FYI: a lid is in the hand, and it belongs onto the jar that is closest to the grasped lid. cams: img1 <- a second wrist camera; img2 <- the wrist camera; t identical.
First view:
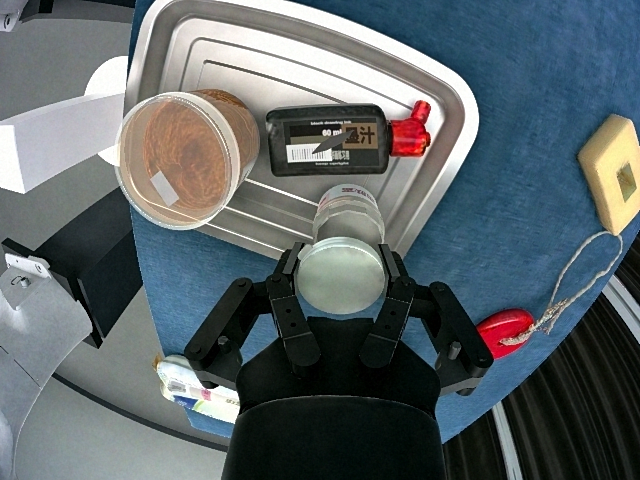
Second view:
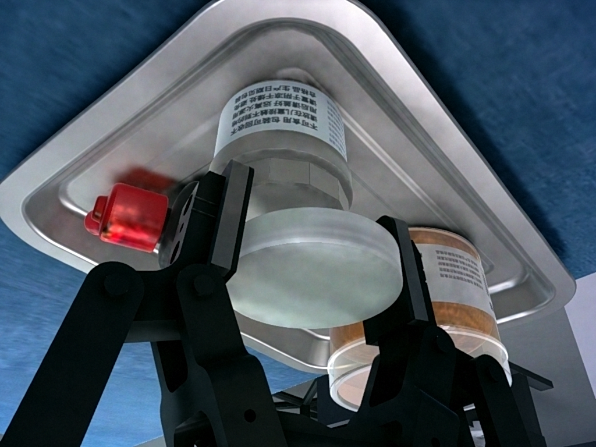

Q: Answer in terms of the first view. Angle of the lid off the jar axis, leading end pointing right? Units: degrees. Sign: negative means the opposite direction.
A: 0.2
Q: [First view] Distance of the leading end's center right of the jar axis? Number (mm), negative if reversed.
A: -5
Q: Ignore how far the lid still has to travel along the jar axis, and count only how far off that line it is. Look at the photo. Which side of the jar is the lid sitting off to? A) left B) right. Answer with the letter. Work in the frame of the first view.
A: A
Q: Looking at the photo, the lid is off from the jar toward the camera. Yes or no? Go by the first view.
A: No
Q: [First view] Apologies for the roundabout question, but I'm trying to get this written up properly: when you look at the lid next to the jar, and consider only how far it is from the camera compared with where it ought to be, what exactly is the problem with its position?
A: It's too far from the camera
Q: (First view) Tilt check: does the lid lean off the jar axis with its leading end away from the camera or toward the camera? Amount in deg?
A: away, 1.3 degrees
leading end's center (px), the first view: (341, 272)
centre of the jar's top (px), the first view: (348, 242)
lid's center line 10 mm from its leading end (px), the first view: (340, 283)
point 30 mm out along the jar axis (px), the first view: (349, 270)
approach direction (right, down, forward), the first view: [0.06, -0.52, 0.85]
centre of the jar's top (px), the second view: (278, 226)
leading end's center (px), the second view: (309, 259)
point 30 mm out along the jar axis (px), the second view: (276, 308)
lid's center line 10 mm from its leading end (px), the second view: (309, 289)
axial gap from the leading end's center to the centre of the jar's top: 18 mm
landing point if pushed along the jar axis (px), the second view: (308, 211)
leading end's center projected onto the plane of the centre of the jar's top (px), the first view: (341, 256)
